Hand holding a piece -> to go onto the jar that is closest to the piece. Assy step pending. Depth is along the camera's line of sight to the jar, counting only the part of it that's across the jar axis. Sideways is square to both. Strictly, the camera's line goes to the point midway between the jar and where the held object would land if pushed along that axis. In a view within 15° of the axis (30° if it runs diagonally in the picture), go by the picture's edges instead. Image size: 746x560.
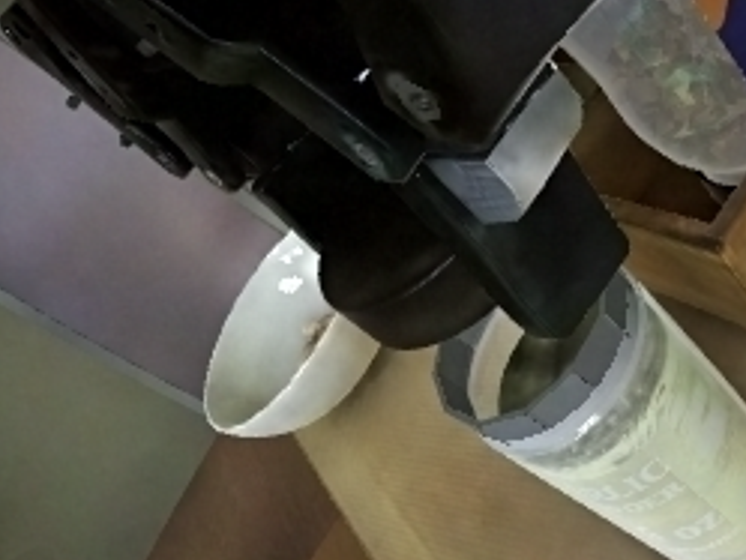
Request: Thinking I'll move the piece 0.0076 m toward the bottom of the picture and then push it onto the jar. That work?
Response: Not yet. Tilt the piece's rear end 3° toward the bottom of the picture, pivoting on its leading end. Then make that move, and push it straight on.

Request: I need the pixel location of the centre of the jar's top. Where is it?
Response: (513, 322)

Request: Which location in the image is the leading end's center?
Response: (460, 229)

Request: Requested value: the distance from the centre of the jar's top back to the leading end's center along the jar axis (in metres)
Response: 0.0230 m

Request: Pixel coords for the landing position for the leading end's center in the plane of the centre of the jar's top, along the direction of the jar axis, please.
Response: (537, 293)
